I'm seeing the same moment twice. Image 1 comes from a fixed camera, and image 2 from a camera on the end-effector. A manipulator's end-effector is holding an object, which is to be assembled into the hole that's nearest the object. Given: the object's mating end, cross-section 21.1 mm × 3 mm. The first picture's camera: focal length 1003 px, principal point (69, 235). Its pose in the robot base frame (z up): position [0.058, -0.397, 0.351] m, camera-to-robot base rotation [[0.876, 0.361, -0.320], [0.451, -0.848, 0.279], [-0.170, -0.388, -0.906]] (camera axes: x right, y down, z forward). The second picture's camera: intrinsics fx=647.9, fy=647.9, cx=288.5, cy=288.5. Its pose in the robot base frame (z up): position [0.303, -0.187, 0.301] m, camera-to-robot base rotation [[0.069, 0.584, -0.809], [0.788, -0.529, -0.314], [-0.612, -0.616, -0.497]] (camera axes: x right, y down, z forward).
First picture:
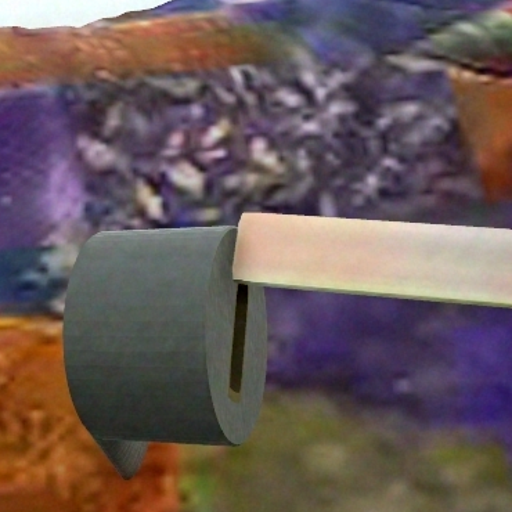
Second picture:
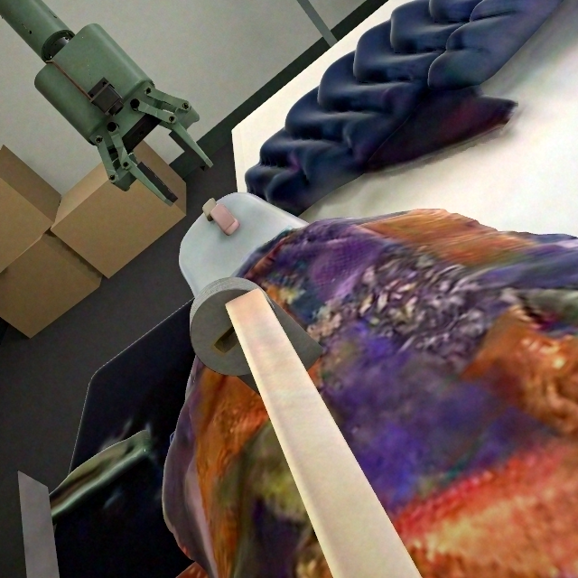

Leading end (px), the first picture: (234, 246)
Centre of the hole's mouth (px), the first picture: (239, 335)
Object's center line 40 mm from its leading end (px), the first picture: (421, 260)
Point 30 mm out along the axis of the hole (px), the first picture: (373, 335)
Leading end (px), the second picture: (242, 296)
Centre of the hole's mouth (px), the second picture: (236, 333)
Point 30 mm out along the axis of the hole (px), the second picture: (240, 349)
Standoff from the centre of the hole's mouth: 1.0 mm
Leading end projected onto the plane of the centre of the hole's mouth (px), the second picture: (242, 296)
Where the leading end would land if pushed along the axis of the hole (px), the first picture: (229, 246)

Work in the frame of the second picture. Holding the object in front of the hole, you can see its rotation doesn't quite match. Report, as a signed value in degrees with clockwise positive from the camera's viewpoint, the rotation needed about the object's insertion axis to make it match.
-20 degrees

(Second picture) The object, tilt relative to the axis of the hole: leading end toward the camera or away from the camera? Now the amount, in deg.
Toward, 10°

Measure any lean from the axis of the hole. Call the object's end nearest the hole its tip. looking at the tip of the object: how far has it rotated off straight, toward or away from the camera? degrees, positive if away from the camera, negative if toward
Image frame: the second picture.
-10°

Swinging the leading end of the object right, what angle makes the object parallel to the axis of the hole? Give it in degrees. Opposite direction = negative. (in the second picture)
2

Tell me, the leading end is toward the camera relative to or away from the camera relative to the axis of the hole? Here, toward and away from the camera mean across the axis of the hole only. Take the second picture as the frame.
Toward

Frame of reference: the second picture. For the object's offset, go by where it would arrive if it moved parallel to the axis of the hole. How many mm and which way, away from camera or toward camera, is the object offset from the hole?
18.6 mm toward the camera.
